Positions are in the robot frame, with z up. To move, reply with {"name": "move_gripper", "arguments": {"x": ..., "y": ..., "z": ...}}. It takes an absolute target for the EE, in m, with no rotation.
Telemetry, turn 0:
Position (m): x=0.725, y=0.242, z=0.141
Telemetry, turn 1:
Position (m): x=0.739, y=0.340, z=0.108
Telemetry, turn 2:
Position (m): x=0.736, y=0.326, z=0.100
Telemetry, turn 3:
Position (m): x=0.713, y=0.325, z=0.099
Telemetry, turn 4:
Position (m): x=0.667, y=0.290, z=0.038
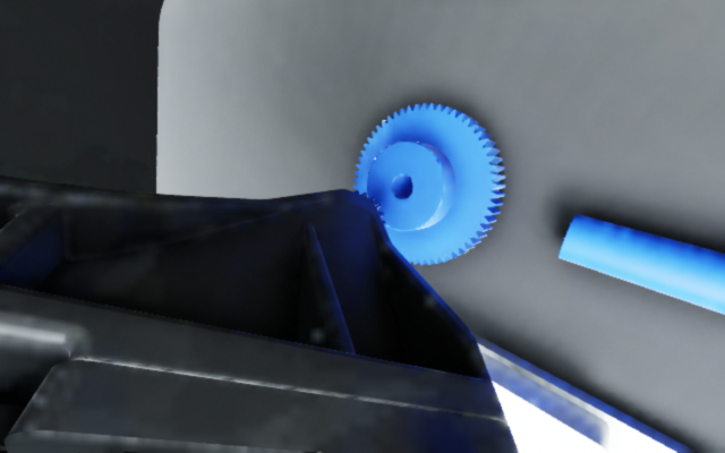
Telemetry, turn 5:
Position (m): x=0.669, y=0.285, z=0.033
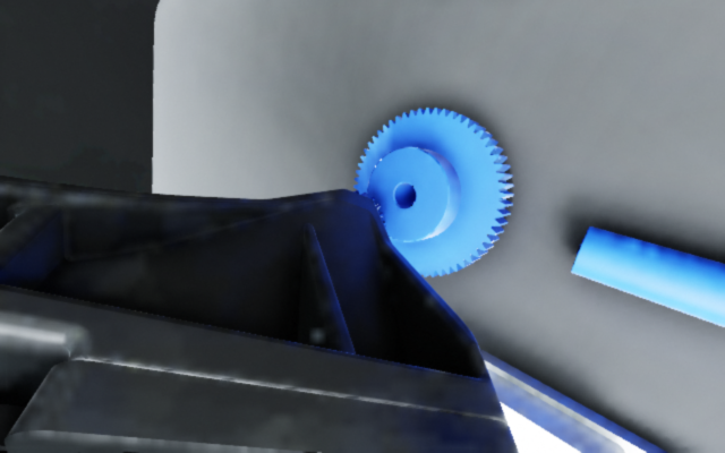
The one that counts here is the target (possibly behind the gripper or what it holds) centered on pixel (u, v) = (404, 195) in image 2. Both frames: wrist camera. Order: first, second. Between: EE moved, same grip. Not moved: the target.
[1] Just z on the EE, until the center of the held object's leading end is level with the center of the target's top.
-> {"name": "move_gripper", "arguments": {"x": 0.669, "y": 0.285, "z": 0.029}}
